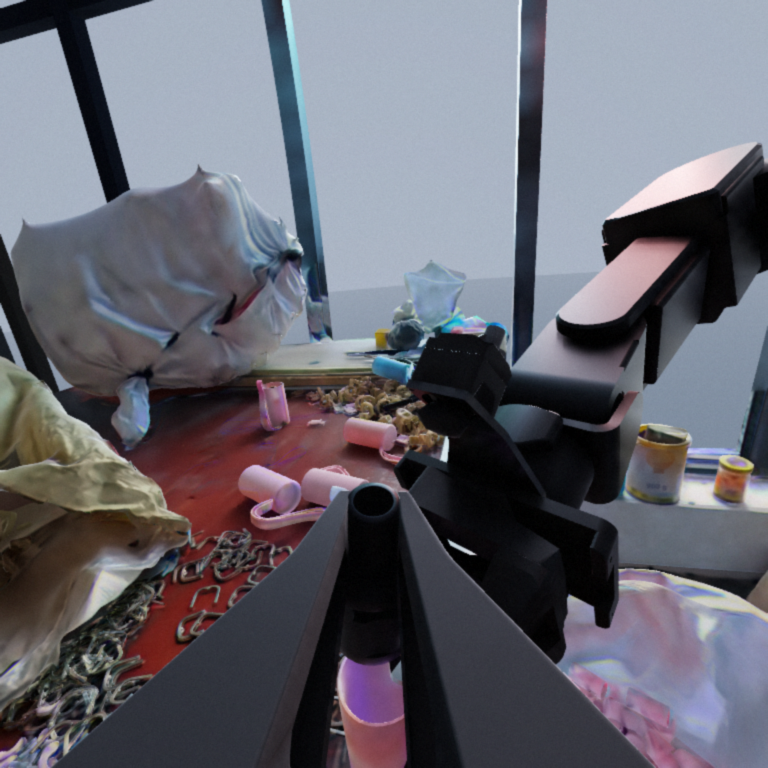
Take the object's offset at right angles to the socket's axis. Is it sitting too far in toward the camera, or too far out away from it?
Too far in toward the camera
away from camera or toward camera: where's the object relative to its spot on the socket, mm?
toward camera, 2 mm
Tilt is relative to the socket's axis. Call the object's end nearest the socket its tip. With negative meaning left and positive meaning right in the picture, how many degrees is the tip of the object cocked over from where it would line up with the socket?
-4°
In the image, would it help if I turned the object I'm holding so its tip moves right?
Yes
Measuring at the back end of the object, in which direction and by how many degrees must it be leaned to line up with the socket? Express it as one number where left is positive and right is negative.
+4°
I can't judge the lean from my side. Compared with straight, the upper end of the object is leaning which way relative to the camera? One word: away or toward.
toward
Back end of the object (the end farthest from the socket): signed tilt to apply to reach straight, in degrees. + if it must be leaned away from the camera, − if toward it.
11°
